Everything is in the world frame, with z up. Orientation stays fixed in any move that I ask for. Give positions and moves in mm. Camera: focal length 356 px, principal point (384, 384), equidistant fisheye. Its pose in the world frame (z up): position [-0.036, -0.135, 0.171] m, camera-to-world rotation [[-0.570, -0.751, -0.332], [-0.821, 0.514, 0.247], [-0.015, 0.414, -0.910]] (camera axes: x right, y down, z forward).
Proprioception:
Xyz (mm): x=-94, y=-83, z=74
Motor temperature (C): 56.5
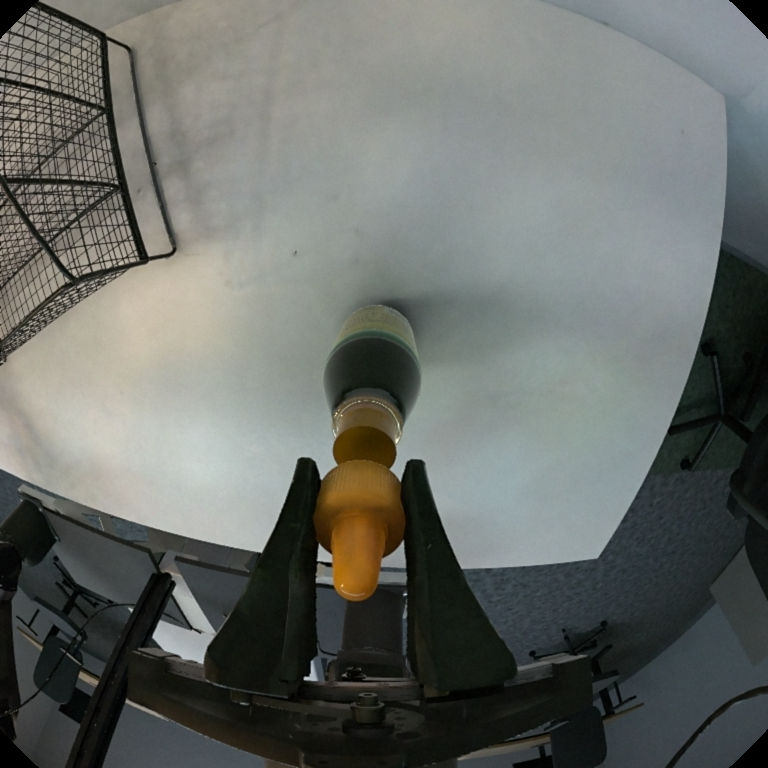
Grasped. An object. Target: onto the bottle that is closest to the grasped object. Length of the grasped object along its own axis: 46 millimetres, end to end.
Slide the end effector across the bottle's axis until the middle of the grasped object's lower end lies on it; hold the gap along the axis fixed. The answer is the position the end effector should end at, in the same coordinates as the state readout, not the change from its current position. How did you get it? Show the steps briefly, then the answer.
Now at x=-94, y=-83, z=74
Move by x=5, y=-4, z=0
x: -94 + 5 = -89
y: -83 - 4 = -87
z: 74 + 0 = 74
=> x=-89, y=-87, z=74
